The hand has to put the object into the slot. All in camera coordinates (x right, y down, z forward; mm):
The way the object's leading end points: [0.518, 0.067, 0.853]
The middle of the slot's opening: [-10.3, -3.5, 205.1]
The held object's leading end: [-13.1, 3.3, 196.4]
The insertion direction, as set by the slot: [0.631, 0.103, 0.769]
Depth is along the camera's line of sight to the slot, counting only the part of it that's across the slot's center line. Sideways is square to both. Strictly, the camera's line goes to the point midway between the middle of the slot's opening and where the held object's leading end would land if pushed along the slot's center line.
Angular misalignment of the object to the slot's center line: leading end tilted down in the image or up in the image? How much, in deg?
Up, 1.1°
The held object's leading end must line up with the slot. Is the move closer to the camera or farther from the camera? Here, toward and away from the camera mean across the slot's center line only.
Farther
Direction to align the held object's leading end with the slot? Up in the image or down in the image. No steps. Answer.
Up
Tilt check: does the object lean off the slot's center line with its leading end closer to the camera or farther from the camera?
Farther
